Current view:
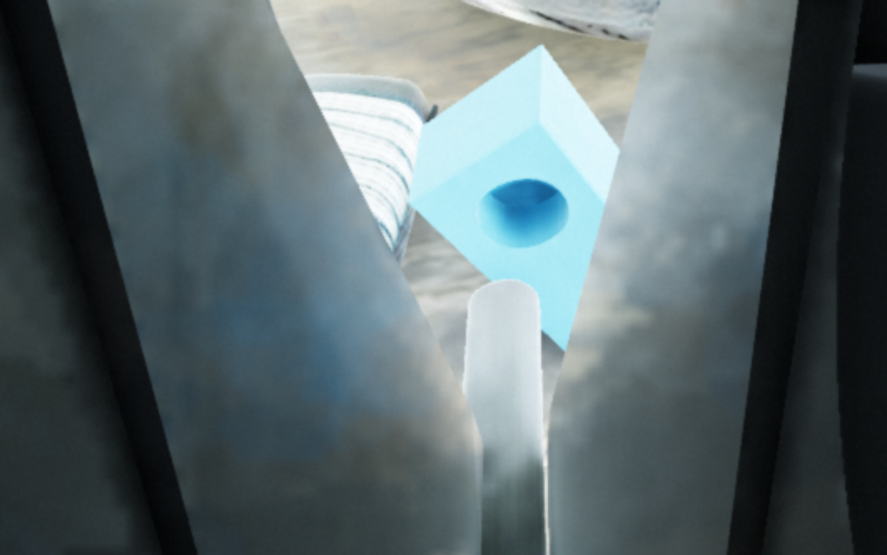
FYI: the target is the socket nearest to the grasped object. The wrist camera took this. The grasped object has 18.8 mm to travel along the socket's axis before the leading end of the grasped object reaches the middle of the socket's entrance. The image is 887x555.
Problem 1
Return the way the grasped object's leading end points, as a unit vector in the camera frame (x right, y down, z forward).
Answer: [0.00, -0.84, 0.55]

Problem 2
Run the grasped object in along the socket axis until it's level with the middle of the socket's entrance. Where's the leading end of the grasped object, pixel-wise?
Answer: (509, 217)

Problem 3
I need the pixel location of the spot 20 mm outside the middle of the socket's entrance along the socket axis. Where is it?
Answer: (518, 299)

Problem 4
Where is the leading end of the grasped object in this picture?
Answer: (504, 296)

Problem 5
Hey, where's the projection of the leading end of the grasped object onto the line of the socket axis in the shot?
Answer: (519, 294)

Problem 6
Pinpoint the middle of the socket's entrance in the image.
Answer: (522, 214)

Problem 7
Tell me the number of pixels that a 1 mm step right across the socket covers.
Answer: 5.8

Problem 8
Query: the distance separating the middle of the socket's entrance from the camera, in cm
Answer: 13.5 cm

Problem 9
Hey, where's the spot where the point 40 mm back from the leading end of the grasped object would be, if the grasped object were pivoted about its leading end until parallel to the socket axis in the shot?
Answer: (489, 525)

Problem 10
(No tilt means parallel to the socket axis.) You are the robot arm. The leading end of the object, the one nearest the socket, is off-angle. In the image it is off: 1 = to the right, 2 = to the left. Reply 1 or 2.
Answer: 2

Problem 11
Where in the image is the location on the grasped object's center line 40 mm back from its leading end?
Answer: (500, 531)

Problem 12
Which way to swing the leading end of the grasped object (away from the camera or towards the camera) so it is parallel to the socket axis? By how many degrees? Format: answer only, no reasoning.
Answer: away, 3°

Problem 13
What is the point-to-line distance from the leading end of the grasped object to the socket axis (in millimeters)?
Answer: 2 mm

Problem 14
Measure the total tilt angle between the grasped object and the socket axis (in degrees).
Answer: 3°
